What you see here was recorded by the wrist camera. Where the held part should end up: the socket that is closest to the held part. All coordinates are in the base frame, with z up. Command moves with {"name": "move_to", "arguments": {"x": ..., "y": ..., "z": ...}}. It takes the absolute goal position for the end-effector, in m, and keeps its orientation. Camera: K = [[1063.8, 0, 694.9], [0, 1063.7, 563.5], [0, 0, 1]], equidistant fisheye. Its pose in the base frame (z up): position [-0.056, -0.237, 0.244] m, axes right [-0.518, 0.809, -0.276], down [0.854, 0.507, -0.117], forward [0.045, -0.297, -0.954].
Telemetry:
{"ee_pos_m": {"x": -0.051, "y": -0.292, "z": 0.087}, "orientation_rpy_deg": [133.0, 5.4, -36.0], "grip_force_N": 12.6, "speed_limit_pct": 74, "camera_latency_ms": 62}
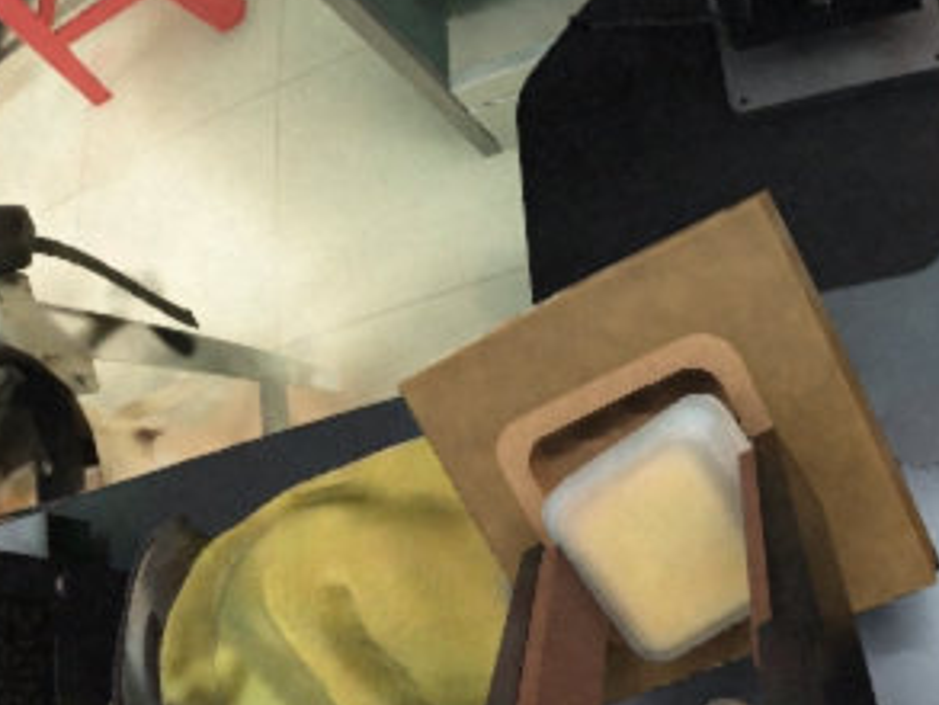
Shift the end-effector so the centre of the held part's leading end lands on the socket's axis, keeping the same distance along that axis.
{"name": "move_to", "arguments": {"x": -0.050, "y": -0.297, "z": 0.088}}
